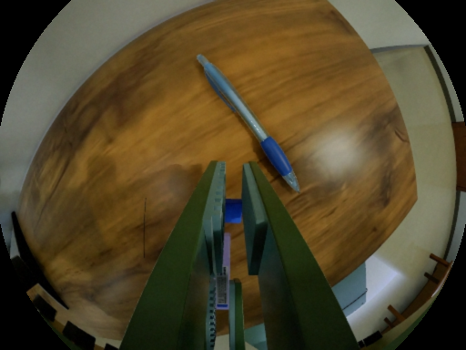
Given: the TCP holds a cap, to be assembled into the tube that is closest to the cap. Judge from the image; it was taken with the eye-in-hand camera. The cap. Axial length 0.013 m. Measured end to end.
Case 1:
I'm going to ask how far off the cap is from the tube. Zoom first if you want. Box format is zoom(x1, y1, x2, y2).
zoom(180, 170, 280, 270)
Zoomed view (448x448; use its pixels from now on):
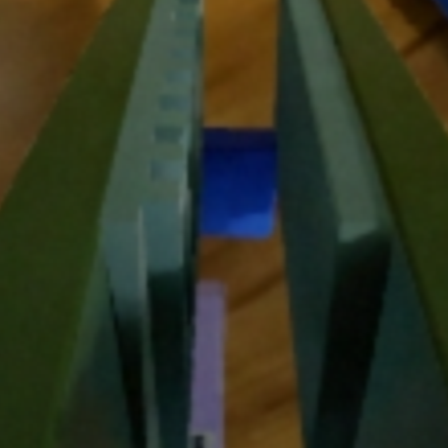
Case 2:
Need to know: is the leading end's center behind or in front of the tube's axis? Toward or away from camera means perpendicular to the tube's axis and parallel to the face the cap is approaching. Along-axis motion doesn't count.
In front
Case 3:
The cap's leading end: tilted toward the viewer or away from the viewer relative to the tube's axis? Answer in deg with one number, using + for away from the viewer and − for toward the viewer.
15
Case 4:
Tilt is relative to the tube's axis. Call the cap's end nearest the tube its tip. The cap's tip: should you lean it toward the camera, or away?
toward
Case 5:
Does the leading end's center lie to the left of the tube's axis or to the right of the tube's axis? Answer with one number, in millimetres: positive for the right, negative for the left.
6
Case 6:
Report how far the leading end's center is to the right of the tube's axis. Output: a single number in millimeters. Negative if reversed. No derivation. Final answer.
6
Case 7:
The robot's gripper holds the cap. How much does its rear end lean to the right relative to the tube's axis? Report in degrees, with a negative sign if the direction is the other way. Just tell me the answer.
-1
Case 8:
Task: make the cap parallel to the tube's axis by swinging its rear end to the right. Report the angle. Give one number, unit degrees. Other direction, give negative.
1
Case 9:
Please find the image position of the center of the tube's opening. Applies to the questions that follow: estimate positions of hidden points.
(184, 288)
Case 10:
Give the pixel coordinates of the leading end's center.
(233, 228)
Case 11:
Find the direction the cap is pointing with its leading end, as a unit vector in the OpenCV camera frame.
[-0.02, 0.93, 0.36]
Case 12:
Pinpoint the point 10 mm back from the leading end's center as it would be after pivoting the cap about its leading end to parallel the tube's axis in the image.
(235, 148)
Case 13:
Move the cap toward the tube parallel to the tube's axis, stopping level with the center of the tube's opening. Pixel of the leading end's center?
(232, 304)
